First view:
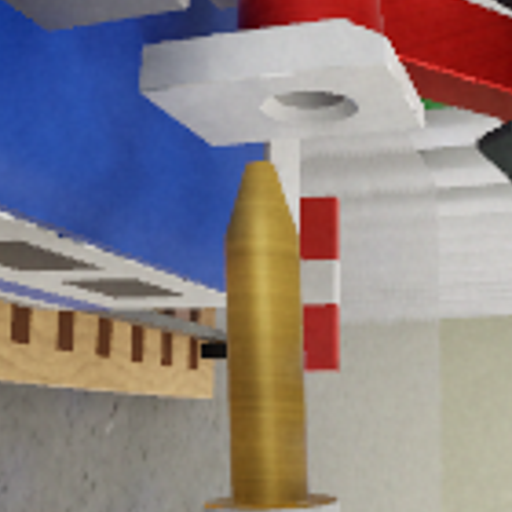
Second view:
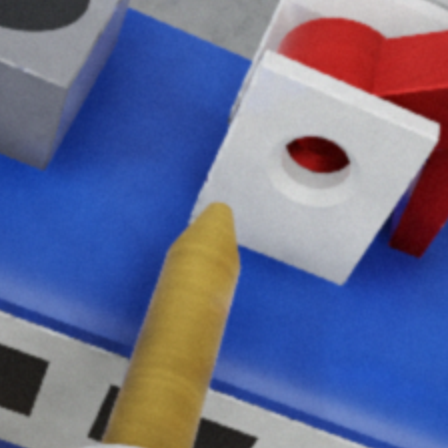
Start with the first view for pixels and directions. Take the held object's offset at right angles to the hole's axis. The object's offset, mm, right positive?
-5 mm

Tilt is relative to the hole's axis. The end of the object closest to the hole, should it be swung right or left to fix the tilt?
It should be swung right.

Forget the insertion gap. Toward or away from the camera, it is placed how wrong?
Too much toward the camera
